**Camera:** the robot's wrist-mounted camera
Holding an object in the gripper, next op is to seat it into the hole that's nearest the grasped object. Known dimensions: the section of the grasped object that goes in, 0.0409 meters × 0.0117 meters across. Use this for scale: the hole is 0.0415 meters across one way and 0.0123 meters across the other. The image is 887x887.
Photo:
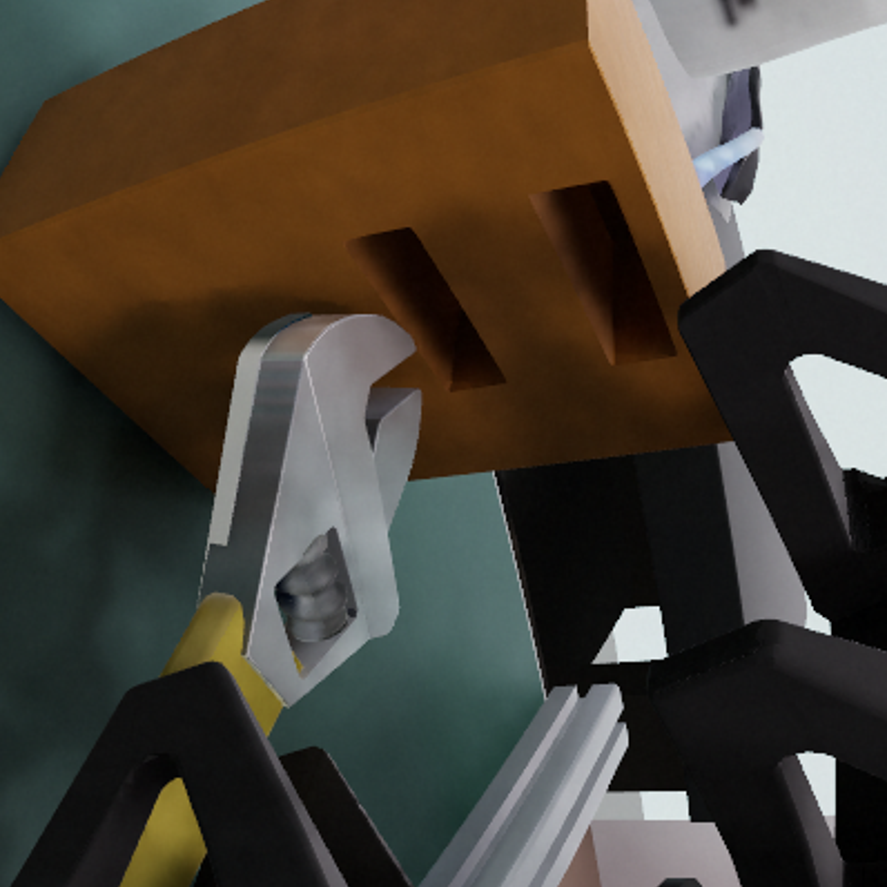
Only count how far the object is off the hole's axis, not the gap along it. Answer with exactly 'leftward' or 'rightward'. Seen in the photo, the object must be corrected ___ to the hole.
rightward
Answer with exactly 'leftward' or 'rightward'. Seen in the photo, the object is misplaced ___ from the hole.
leftward
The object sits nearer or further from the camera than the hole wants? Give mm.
Further, 4.4 mm.
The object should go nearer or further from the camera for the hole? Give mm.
Nearer, 4.4 mm.
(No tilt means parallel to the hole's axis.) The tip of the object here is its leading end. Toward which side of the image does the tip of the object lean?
Right
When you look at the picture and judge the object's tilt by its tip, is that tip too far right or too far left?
The tip is too far right.
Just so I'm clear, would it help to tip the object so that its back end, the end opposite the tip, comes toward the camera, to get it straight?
No
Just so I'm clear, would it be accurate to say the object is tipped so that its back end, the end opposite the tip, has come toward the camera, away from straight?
Yes
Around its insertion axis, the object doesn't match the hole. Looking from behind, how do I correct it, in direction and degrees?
Counter-clockwise by 4°
